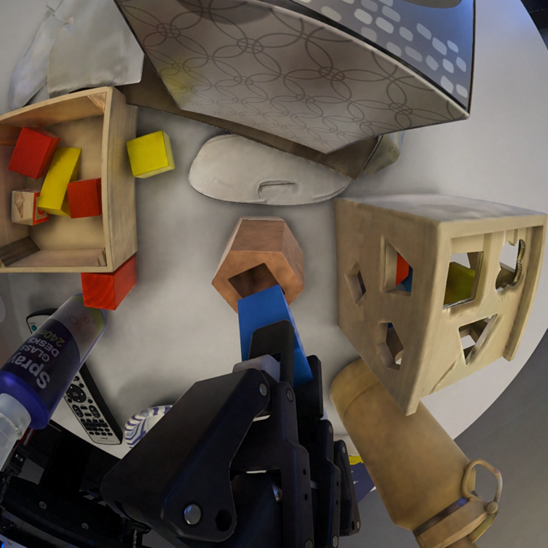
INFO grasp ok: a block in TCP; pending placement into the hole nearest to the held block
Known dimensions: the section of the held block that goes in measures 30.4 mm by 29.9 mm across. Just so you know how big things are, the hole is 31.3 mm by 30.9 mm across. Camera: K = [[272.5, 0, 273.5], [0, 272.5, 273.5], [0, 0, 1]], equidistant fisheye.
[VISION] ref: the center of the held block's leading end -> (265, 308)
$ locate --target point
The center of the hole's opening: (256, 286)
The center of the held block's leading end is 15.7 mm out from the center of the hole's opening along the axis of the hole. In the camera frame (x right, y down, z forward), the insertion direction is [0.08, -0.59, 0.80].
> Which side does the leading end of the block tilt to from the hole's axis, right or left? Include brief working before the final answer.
Leading end at (265, 308)
30 mm back along its center line: (271, 338)
If it were straight, that would be at (260, 342)
The difference has a component of 9.8 px right
At about 1.68 px/mm, that's 9.8 / 1.68 = 5.8 mm
Its back end leans asin(5.8 / 30) = 11° that way, so its leading end points left
So: Left
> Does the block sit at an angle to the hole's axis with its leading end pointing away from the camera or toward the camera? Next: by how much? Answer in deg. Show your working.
Leading end at (265, 308)
30 mm back along its center line: (271, 338)
If it were straight, that would be at (260, 342)
The difference has a component of 4.9 px toward the camera
At about 1.05 px/mm, that's 4.9 / 1.05 = 4.7 mm
Its back end leans asin(4.7 / 30) = 9° that way, so its leading end points away from the camera
So: Away, 9°
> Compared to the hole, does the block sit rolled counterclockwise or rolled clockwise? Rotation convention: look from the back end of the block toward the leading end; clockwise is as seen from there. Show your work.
Across its leading end, its midline runs from (245, 315) to (286, 300)
Matched to the hole, that would run from (247, 318) to (284, 297)
So it's rolled about 10° clockwise
So: Clockwise
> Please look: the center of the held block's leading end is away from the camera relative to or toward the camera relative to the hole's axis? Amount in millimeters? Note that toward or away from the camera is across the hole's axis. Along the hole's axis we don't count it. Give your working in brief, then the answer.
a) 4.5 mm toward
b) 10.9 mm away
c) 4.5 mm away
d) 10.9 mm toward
Leading end at (265, 308), hole at (256, 286)
Gap along the axis ≈ 15.7 mm
Pushed straight in, it lands at (267, 293)
Its miss has a component of 4.8 px away from the camera
Scale that way ≈ 1.06 px/mm
Offset = 4.8 / 1.06 = 4.5 mm
So: c
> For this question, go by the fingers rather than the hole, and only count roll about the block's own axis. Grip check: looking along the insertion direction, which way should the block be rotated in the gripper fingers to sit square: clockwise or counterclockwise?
Counterclockwise
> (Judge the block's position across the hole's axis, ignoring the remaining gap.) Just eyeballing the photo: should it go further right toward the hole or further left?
It should go further left.
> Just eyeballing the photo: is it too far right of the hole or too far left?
It's too far right.
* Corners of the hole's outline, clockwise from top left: (226, 278), (264, 262), (286, 294), (250, 307)
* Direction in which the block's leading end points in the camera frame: [-0.14, -0.49, 0.86]
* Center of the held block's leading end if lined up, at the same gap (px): (253, 301)
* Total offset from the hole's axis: 9.7 mm
